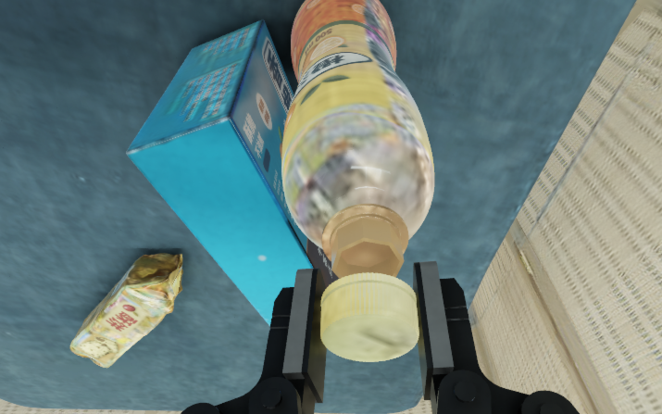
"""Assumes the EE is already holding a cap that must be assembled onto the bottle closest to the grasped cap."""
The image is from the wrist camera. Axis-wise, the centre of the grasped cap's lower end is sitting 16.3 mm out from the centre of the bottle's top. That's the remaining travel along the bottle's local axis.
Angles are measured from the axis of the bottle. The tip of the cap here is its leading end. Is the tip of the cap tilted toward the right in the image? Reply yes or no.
yes
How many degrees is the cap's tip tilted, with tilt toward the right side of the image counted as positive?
4°
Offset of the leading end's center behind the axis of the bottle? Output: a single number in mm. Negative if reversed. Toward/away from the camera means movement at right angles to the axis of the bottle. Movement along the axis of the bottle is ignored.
0.5
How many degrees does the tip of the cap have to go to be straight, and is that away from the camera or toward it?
4°, away from the camera
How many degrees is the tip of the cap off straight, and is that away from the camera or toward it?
4°, toward the camera
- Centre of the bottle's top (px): (367, 265)
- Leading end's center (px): (368, 302)
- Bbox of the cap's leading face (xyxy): [321, 272, 416, 327]
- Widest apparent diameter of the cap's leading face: 95 px
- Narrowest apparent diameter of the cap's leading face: 55 px
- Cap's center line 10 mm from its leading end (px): (368, 329)
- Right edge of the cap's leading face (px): (416, 301)
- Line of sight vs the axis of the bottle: 45 deg
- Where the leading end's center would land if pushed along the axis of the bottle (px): (366, 266)
